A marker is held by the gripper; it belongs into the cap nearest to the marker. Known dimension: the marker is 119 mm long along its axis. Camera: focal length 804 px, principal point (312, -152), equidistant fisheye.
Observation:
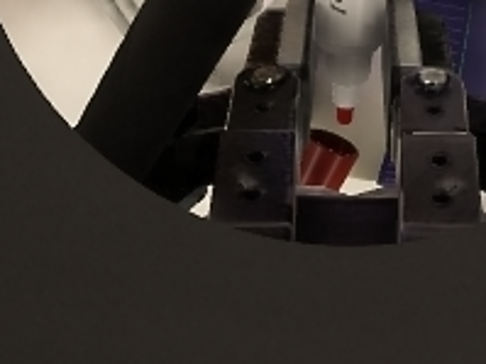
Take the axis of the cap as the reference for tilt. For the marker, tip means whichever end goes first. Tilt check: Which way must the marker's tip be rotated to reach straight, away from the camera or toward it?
The tip must be rotated 18° toward the camera.
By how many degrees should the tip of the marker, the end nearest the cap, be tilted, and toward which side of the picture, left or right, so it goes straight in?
18° to the left
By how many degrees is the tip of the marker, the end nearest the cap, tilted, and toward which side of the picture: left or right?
18° to the right
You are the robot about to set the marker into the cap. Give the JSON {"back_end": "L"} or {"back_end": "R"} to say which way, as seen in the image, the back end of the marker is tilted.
{"back_end": "L"}
